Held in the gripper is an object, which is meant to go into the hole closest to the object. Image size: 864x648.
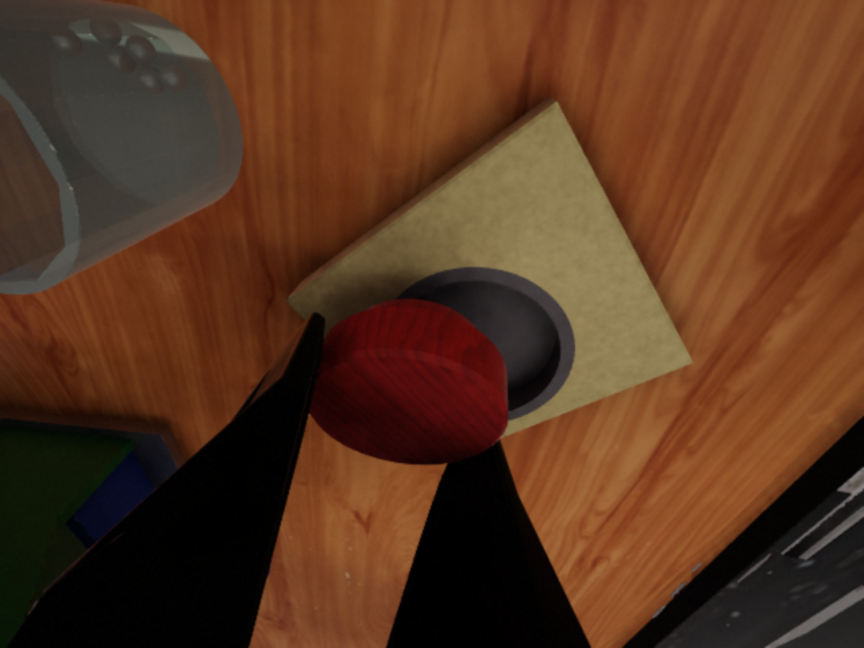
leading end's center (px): [416, 348]
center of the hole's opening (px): [473, 355]
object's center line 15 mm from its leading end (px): [410, 383]
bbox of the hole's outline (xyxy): [390, 281, 560, 415]
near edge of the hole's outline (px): [487, 281]
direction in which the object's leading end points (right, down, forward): [0.10, -0.71, 0.70]
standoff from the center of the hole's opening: 11.4 mm
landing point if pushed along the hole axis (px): [421, 329]

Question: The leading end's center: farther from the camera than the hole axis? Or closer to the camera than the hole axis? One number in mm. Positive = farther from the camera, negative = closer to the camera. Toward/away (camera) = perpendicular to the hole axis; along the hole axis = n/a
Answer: -8.4

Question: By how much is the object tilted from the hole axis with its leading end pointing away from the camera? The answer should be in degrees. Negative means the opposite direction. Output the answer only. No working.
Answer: -12
